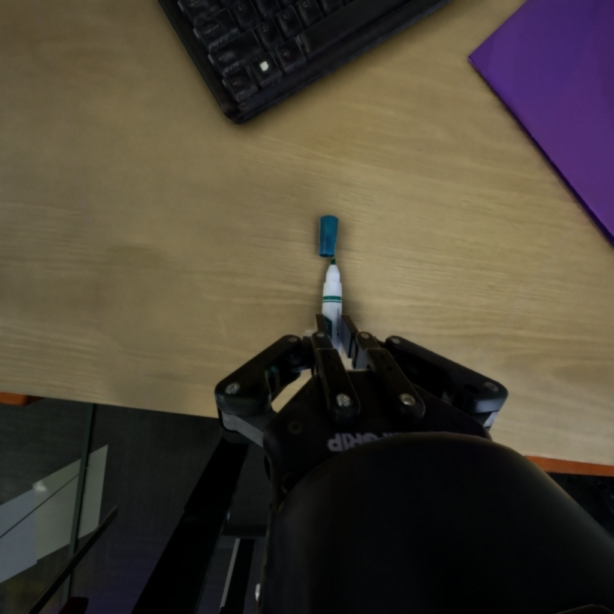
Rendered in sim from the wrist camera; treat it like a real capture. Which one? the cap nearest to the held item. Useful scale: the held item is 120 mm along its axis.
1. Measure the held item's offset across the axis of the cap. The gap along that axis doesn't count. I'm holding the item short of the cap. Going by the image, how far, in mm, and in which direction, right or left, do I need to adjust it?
6.5 mm, left
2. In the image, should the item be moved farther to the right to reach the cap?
No
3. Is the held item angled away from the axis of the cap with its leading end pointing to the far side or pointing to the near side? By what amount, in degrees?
7.5° to the far side
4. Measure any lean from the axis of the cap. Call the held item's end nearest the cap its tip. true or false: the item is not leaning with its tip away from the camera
false
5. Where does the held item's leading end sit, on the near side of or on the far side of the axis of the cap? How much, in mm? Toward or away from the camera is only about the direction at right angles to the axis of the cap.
Unclear from this view: somewhere between 7.0 mm to the near side and 9.0 mm to the far side. I'd look again from closer, or from another side.
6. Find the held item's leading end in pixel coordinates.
(333, 258)
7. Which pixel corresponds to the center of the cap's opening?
(326, 255)
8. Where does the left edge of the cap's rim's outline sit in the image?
(319, 255)
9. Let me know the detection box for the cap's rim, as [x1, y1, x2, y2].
[319, 253, 333, 257]
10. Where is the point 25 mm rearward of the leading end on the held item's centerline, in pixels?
(333, 284)
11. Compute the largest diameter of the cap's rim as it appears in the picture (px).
14
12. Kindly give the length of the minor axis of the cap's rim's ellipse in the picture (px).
3
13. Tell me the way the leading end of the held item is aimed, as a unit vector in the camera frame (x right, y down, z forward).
[0.04, -0.99, 0.10]
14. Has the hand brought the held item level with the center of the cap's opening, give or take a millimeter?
Yes
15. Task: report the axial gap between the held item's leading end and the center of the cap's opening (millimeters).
0.9
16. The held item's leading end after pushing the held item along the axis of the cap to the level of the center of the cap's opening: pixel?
(333, 257)
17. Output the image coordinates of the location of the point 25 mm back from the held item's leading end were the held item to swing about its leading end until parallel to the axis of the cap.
(332, 285)
